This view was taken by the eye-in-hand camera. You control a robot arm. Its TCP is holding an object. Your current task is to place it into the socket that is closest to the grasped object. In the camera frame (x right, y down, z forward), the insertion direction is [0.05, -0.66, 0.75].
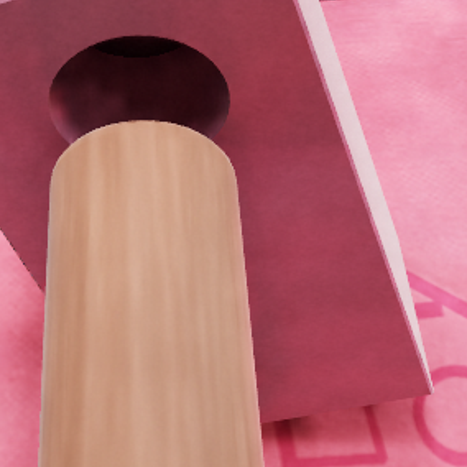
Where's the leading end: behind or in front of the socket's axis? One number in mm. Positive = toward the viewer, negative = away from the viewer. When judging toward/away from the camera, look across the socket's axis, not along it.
-1
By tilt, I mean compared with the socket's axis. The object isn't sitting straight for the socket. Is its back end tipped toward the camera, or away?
Away
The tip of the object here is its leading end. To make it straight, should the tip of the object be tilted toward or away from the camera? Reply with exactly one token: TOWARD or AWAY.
AWAY
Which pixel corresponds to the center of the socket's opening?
[138, 104]
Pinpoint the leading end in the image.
[142, 170]
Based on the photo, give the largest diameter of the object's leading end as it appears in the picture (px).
177 px
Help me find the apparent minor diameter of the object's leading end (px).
109 px
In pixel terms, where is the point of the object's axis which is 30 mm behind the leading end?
[147, 373]
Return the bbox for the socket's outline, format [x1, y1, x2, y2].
[48, 35, 229, 166]
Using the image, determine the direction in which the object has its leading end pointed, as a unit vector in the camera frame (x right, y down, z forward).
[0.04, -0.72, 0.69]
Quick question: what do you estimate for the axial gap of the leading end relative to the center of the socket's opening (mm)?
12 mm
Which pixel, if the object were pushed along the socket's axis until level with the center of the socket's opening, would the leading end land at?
[141, 107]
